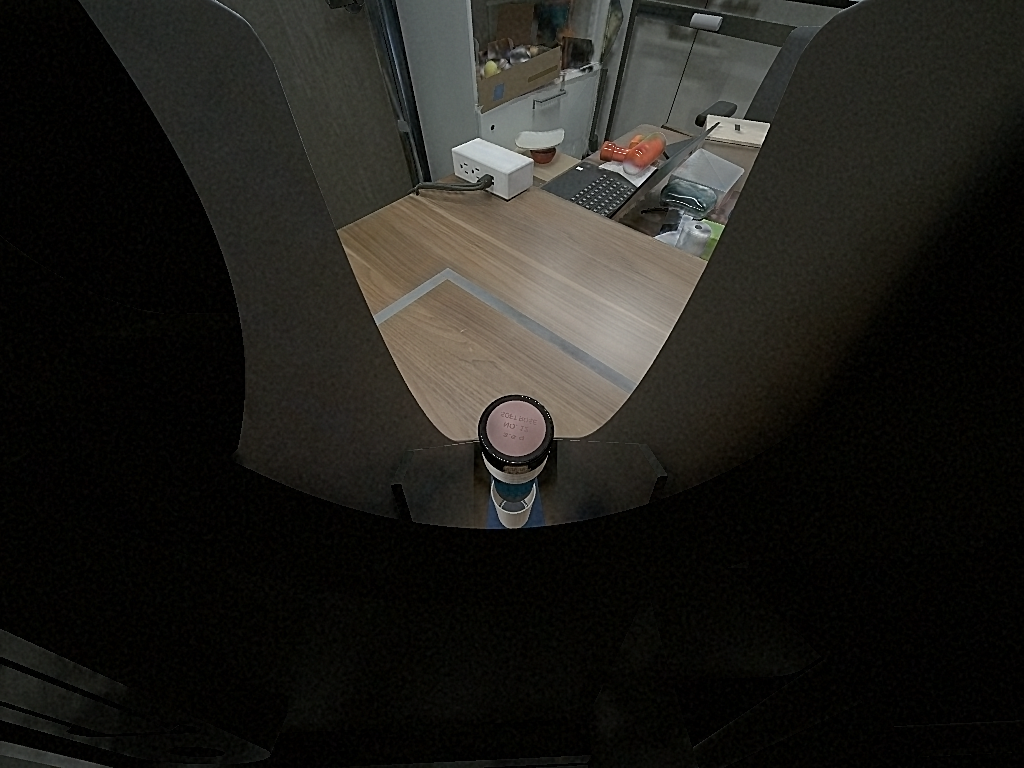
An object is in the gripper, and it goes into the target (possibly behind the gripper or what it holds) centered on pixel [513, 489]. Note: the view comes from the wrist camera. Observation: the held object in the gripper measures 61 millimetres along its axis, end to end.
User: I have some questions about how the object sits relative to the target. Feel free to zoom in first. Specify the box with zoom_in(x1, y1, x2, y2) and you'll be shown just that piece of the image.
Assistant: zoom_in(440, 420, 560, 540)
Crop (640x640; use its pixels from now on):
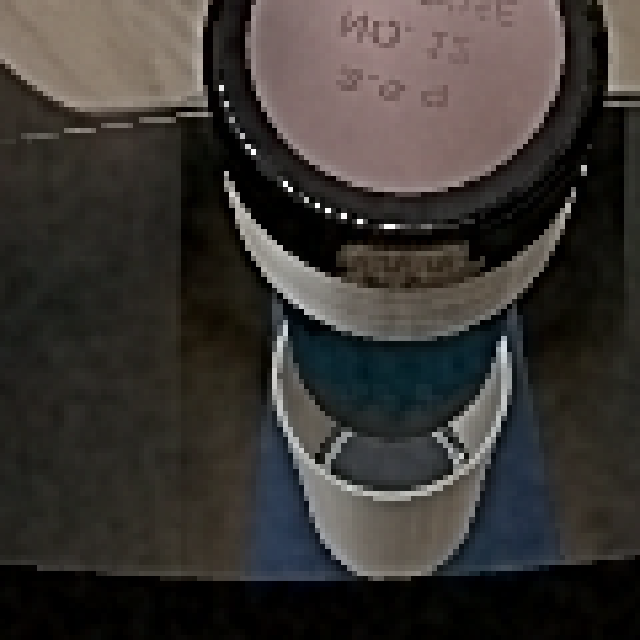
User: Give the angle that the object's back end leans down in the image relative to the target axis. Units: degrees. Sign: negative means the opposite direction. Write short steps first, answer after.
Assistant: Lower end at (393, 333)
50 mm back along its center line: (402, 116)
If it were straight, that would be at (393, 89)
The difference has a component of 27.1 px down in the image
At about 18.63 px/mm, that's 27.1 / 18.63 = 1.5 mm
Its back end leans asin(1.5 / 50) = 2° that way, so its lower end points up in the image
Final answer: 2
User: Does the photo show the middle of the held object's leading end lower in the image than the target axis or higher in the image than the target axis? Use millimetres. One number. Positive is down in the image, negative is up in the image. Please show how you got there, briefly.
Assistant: Lower end at (393, 333), target at (391, 371)
Gap along the axis ≈ 5.9 mm
Pushed straight in, it lands at (393, 351)
Its miss has a component of 20.6 px up in the image
Scale that way ≈ 12.88 px/mm
Offset = 20.6 / 12.88 = 1.6 mm
Final answer: -1.6
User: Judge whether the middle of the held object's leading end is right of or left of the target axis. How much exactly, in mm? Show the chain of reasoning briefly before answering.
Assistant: Lower end at (393, 333), target at (391, 371)
Gap along the axis ≈ 5.9 mm
Pushed straight in, it lands at (393, 351)
Its miss has a component of 2.5 px right
Scale that way ≈ 12.5 px/mm
Offset = 2.5 / 12.5 = 0.2 mm
Final answer: 0.2 mm right
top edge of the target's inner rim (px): (391, 259)
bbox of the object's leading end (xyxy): [291, 230, 496, 442]
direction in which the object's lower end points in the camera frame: [0.00, 0.50, 0.87]
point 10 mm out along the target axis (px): (391, 341)
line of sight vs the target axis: 12°
